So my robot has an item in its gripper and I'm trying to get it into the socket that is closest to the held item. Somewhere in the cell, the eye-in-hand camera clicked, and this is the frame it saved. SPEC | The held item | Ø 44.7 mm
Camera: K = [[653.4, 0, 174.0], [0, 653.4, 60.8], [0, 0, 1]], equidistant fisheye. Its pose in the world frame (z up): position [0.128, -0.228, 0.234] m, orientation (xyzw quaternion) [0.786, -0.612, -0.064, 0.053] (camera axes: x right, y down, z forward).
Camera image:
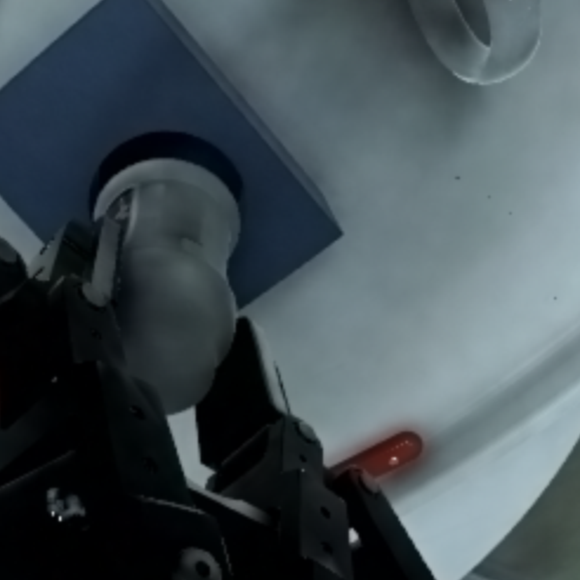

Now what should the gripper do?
Swing the item's back end 6° nearer to the camera, pivoting on its leading end. Shift the item 0.36 cm nearer to the camera. Then push it straight in.
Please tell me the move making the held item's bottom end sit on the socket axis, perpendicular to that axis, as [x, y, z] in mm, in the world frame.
[3.5, 0.9, 0.0]
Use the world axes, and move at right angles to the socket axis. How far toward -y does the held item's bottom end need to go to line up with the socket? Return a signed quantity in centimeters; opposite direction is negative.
-0.09
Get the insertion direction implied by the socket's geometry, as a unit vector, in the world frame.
[0.00, 0.00, -1.00]
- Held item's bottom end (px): (166, 222)
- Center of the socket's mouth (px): (167, 207)
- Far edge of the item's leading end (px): (159, 281)
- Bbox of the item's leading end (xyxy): [94, 156, 239, 282]
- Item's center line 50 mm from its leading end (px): (155, 324)
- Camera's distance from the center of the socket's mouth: 20.5 cm
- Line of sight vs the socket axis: 22°
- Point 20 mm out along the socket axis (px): (164, 233)
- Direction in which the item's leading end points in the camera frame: [0.04, -0.27, 0.96]
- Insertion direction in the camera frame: [0.03, -0.16, 0.99]
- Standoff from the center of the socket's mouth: 0.40 cm
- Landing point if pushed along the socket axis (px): (167, 217)
